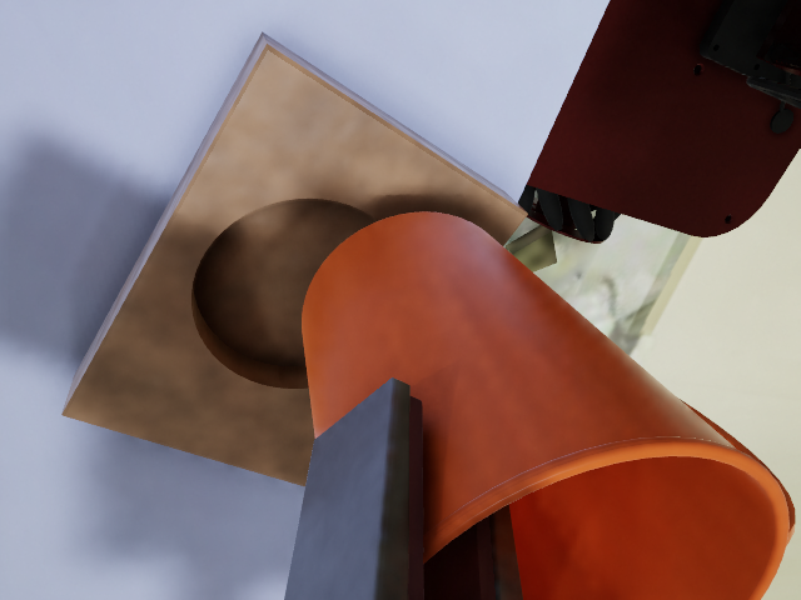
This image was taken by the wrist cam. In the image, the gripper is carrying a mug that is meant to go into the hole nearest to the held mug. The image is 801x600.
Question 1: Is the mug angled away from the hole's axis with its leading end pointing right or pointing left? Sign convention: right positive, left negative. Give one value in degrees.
-1.2

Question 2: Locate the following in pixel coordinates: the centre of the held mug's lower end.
(411, 313)

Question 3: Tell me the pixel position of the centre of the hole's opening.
(306, 301)

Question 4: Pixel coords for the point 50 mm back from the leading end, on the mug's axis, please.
(466, 417)

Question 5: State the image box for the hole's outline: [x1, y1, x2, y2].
[192, 198, 412, 388]

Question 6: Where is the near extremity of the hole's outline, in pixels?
(266, 205)

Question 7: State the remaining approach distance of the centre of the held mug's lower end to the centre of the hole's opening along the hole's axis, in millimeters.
17.0 mm

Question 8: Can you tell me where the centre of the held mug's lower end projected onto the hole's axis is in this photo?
(313, 329)

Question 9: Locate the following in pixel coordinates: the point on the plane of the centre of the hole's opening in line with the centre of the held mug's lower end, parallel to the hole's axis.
(398, 286)

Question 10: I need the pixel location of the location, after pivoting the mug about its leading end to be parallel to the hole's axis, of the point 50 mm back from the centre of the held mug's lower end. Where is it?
(462, 419)
